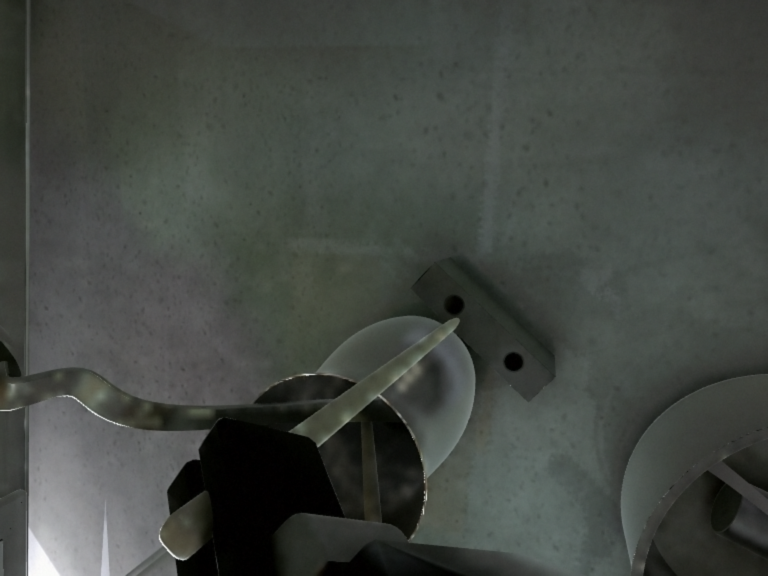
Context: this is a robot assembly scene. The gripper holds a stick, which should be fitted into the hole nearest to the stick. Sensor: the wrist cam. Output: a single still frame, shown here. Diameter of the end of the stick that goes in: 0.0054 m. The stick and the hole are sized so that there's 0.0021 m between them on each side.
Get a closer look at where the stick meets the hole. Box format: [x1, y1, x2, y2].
[410, 260, 510, 360]
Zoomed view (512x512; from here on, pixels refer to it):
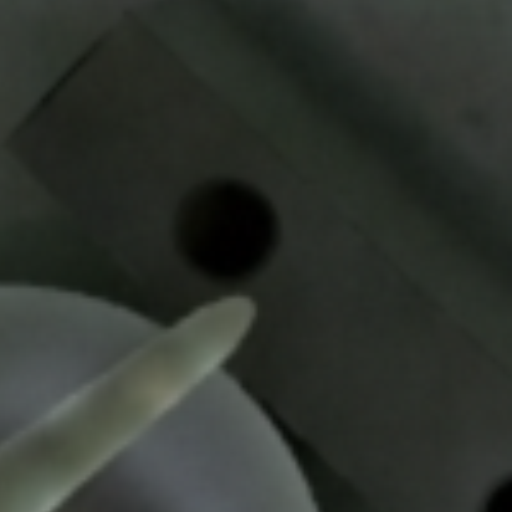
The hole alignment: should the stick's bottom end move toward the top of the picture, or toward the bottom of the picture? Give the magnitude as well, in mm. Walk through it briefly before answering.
Leading end at [244, 308], hole at [225, 231]
Gap along the axis ≈ 9.5 mm
Pushed straight in, it lands at [257, 294]
Its miss has a component of 62.0 px toward the bottom of the picture
Scale that way ≈ 9.39 px/mm
Offset = 62.0 / 9.39 = 6.6 mm
Answer: 6.6 mm up
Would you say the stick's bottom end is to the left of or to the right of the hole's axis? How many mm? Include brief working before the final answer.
Leading end at [244, 308], hole at [225, 231]
Gap along the axis ≈ 9.5 mm
Pushed straight in, it lands at [257, 294]
Its miss has a component of 32.6 px right
Scale that way ≈ 9.45 px/mm
Offset = 32.6 / 9.45 = 3.4 mm
Answer: 3.4 mm right
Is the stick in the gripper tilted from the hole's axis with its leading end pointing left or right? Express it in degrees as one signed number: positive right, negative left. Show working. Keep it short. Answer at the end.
Leading end at [244, 308]
50 mm back along its center line: [140, 389]
If it were straight, that would be at [156, 397]
The difference has a component of 16.8 px left
At about 11.48 px/mm, that's 16.8 / 11.48 = 1.5 mm
Its tail end leans asin(1.5 / 50) = 2° that way, so its leading end points right
Answer: +2
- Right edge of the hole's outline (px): [272, 232]
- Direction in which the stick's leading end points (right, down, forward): [0.30, -0.09, 0.95]
